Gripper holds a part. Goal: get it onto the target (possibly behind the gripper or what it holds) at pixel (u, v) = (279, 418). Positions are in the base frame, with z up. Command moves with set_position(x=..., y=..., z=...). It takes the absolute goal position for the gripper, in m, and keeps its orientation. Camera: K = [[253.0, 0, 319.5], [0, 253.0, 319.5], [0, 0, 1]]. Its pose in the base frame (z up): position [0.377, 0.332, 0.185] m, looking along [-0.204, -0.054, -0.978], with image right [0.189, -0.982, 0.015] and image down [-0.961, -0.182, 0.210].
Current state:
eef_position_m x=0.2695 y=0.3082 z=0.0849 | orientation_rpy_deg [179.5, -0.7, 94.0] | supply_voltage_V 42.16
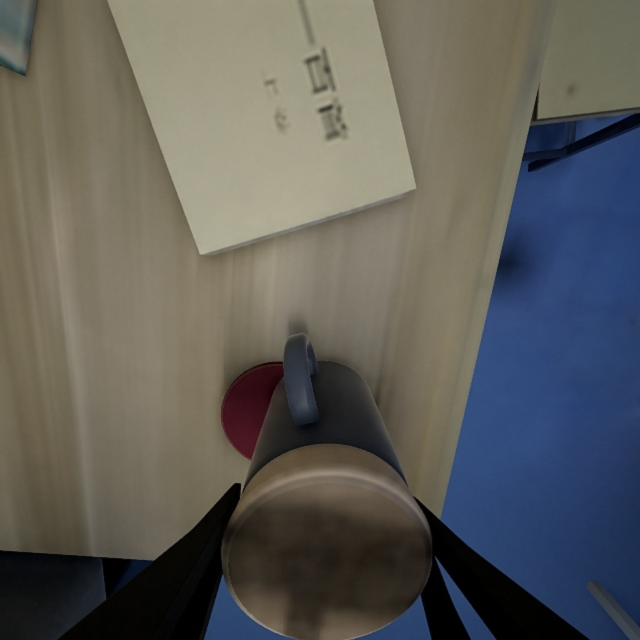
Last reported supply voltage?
42.16 V

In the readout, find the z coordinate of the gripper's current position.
0.0849 m
